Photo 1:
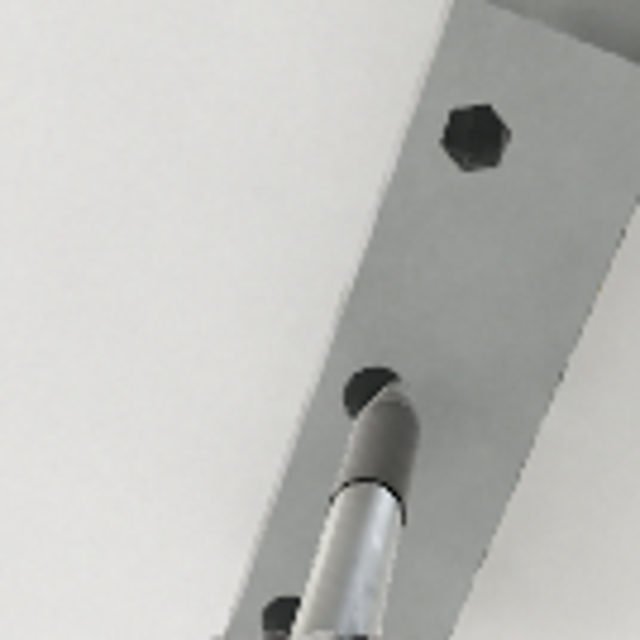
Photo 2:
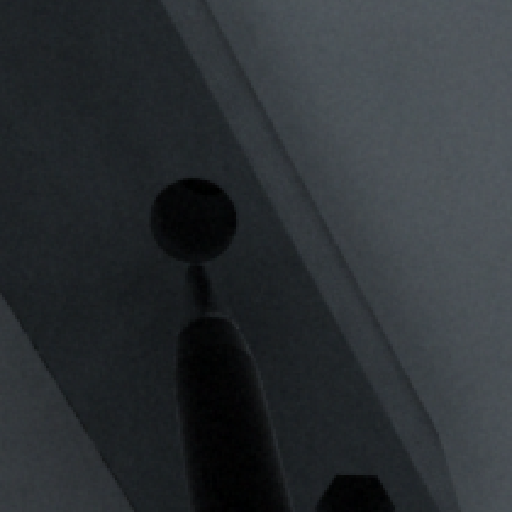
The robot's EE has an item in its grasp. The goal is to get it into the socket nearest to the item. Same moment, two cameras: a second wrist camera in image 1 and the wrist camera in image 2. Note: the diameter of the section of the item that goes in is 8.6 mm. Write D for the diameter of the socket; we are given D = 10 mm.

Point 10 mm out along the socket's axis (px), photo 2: (188, 241)
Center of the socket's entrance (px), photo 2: (193, 221)
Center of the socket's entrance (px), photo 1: (377, 399)
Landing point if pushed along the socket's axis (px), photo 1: (401, 376)
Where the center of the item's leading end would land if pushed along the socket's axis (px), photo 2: (197, 263)
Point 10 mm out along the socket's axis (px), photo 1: (370, 427)
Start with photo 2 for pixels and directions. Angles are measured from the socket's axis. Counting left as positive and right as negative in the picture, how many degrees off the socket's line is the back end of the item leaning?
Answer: -7°
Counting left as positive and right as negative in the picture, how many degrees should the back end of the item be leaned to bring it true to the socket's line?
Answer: 7°
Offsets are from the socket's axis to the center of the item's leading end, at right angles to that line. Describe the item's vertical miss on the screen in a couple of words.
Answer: Too far down
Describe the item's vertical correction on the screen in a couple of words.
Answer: Move it up
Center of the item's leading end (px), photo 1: (399, 386)
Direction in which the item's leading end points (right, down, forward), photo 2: [-0.18, -0.42, 0.89]
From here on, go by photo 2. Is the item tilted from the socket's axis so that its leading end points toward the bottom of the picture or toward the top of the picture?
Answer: Up
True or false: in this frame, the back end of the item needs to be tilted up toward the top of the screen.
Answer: True
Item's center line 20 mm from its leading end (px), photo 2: (210, 348)
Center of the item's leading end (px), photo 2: (195, 272)
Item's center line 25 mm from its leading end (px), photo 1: (388, 427)
